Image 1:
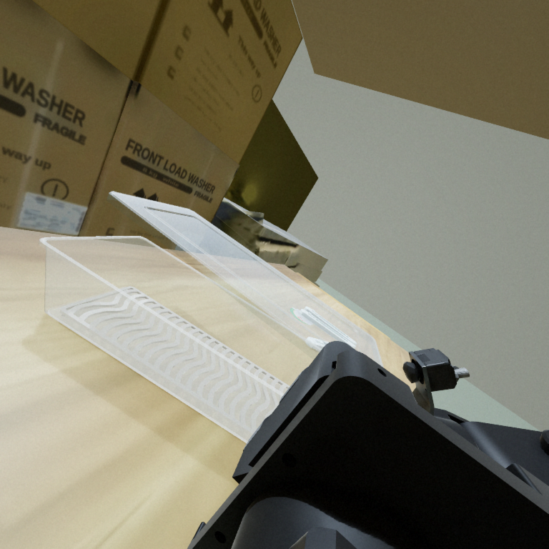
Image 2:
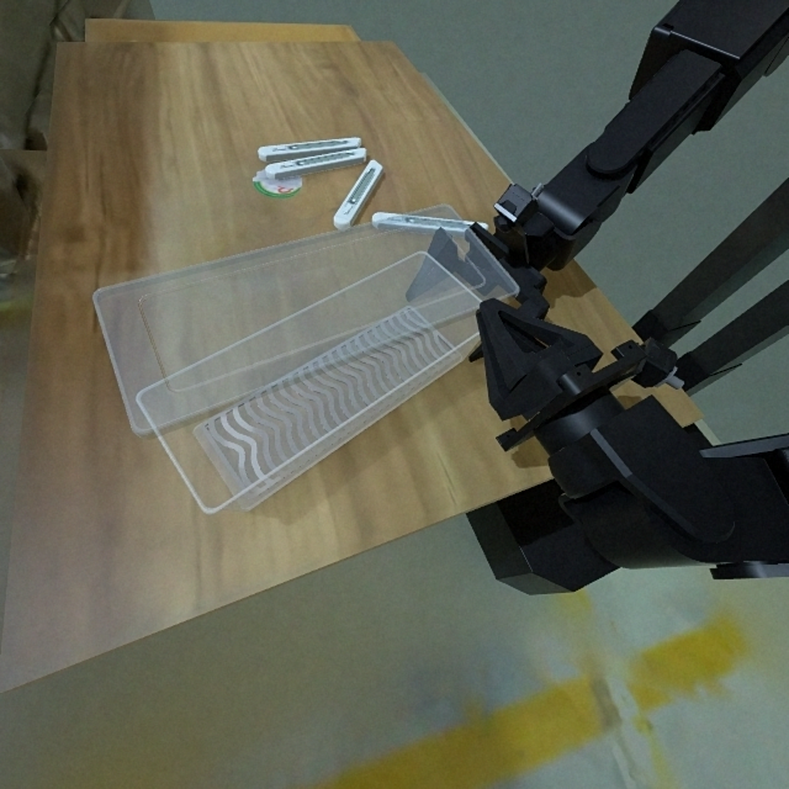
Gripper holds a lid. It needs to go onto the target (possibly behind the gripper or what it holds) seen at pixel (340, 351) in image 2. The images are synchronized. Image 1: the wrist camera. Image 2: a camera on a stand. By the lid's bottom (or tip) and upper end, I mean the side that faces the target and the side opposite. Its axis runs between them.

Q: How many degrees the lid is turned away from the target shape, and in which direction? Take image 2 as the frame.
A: 10° clockwise
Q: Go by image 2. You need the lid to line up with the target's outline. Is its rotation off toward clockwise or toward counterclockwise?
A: It's off toward clockwise.
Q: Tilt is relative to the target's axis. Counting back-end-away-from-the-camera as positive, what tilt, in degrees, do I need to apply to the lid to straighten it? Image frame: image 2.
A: 2 degrees
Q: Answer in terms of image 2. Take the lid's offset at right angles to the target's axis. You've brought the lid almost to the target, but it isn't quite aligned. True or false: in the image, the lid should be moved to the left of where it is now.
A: False
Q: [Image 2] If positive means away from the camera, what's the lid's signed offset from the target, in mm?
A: +20.9 mm
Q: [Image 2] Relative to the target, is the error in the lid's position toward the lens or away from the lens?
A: Away from the lens
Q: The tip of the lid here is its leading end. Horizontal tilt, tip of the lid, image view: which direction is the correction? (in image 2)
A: Right
